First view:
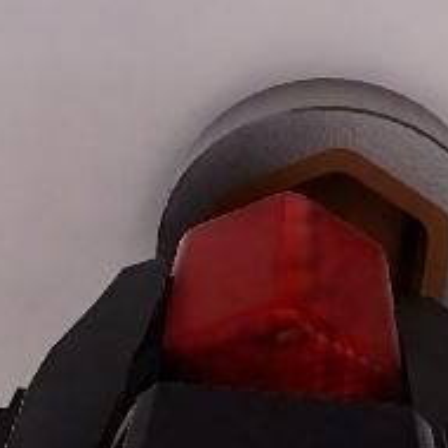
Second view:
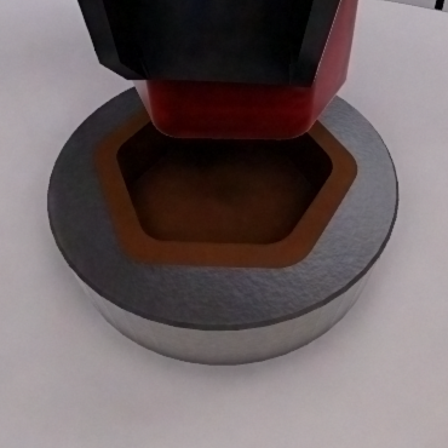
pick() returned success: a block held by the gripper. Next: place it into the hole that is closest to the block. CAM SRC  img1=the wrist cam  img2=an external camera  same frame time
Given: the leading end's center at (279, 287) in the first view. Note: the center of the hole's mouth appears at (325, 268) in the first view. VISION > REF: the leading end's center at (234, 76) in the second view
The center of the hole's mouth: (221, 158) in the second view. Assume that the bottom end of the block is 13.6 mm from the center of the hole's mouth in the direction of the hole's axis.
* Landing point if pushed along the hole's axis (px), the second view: (235, 128)
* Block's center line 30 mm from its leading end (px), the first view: (273, 383)
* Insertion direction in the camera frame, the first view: [0.11, -0.40, 0.91]
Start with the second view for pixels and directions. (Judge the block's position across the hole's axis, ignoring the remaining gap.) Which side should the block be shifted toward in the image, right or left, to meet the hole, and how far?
Left, 3 mm
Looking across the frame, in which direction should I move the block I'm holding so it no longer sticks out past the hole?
To the left.
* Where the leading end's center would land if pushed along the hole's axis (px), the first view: (281, 253)
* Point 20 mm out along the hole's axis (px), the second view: (216, 74)
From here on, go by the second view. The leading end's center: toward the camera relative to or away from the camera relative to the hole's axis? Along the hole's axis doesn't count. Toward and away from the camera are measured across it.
Away
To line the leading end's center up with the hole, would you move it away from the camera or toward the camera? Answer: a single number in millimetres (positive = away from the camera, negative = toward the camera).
-9
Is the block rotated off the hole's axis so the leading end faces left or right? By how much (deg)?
0°
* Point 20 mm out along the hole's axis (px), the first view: (325, 321)
